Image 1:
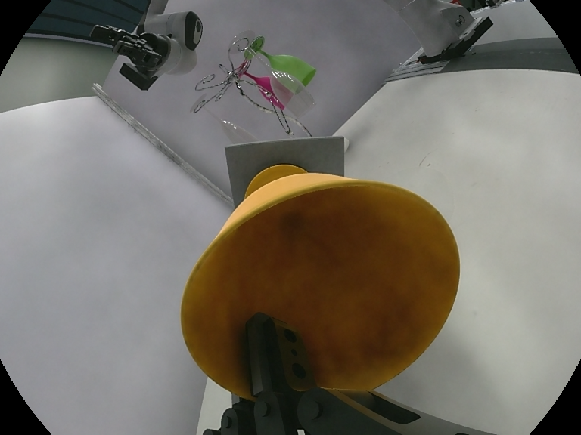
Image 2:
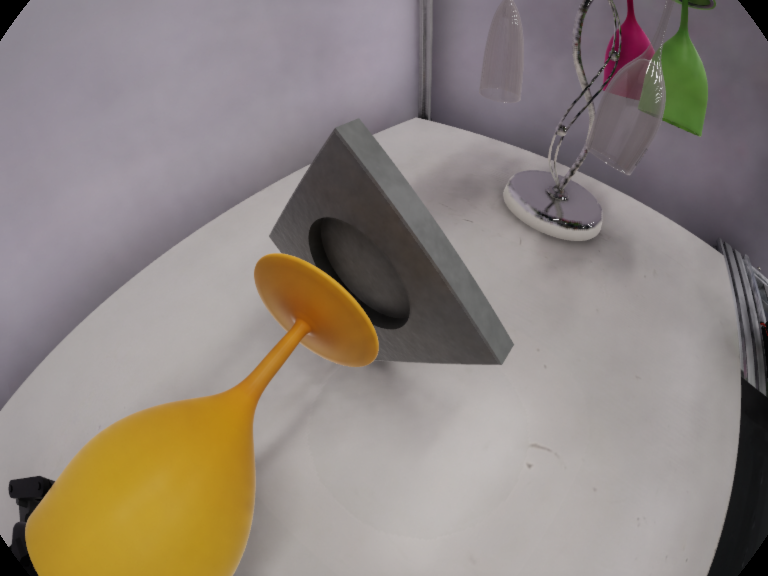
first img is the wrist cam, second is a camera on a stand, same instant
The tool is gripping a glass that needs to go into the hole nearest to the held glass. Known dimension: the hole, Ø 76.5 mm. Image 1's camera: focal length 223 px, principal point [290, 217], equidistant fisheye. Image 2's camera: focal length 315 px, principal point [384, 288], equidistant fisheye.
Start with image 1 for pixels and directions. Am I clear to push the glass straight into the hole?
Not yet. Tilt the glass's back end 5 deg to the left and 11 deg further from the camera, pivoting on its leading end. Move the glass 0.0009 m to the right and 0.0056 m further from the camera. Then push it straight in.
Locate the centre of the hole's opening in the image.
[284, 197]
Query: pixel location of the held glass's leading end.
[284, 204]
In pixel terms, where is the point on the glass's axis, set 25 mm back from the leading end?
[286, 210]
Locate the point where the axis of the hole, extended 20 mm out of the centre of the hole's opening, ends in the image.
[284, 204]
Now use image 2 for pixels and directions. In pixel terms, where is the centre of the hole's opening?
[354, 277]
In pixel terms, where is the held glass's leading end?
[312, 314]
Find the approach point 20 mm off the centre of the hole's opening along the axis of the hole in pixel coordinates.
[329, 299]
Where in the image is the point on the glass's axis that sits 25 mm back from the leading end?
[282, 350]
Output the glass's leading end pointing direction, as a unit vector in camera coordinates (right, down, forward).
[0.46, -0.64, 0.61]
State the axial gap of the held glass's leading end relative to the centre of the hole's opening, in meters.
0.0340
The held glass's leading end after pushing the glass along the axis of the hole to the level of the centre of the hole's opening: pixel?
[358, 274]
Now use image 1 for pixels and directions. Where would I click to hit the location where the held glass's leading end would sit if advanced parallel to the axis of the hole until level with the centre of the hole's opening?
[284, 192]
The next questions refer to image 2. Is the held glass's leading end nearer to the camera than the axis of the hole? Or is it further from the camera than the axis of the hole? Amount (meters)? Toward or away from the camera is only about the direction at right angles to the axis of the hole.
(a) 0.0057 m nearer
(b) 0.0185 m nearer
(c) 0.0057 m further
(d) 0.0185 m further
a
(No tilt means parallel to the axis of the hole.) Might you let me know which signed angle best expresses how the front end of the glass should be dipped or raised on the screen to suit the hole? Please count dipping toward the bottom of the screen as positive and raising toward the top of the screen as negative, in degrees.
+8°
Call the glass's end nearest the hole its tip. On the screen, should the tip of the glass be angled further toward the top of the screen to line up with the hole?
No
